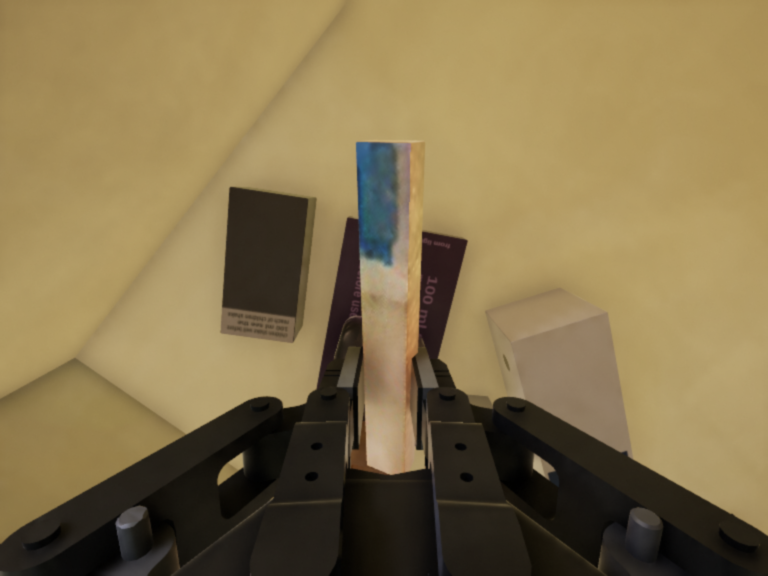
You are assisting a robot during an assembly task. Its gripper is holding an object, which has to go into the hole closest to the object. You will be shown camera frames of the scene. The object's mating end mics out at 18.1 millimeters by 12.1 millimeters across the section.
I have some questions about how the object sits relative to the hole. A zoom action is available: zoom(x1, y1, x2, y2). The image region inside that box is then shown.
zoom(310, 320, 530, 540)
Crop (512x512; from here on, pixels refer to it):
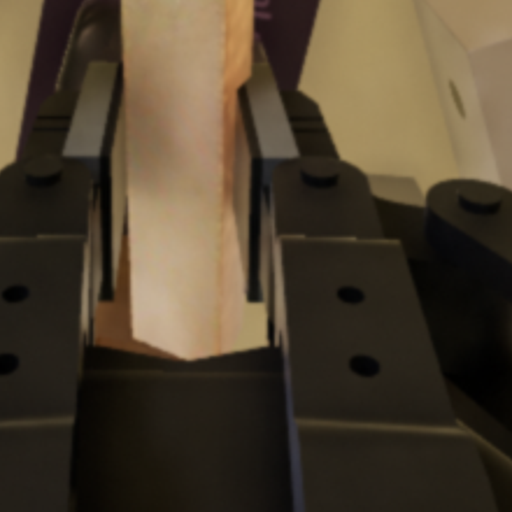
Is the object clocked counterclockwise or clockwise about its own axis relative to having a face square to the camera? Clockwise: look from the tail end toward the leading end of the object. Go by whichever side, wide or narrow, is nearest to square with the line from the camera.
clockwise
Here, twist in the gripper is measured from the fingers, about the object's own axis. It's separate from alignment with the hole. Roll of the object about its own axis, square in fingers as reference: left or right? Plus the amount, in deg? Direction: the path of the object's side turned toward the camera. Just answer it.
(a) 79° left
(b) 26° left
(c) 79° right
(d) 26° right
b
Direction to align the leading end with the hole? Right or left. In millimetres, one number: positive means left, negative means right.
6
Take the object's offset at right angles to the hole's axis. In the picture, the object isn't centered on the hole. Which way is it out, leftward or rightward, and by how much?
Rightward, 6 mm
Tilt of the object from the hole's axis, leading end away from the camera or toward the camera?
away
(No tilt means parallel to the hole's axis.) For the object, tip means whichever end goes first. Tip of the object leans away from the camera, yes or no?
Yes
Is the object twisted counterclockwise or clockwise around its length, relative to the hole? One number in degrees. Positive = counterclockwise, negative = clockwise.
-26
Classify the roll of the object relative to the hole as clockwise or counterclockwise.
clockwise
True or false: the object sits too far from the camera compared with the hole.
True
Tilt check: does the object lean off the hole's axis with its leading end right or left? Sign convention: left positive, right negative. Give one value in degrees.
-13
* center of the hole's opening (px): (144, 370)
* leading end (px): (187, 332)
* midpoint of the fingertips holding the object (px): (179, 132)
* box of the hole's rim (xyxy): [91, 335, 194, 408]
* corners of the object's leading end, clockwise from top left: (159, 293), (243, 326), (219, 375), (131, 338)
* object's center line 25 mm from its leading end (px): (188, 230)
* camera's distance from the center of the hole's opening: 18.1 cm
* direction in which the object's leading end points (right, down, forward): [0.00, 0.92, 0.40]
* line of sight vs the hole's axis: 50°
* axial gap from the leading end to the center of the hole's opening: 5 mm
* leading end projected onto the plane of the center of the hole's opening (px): (180, 354)
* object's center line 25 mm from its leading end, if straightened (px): (224, 219)
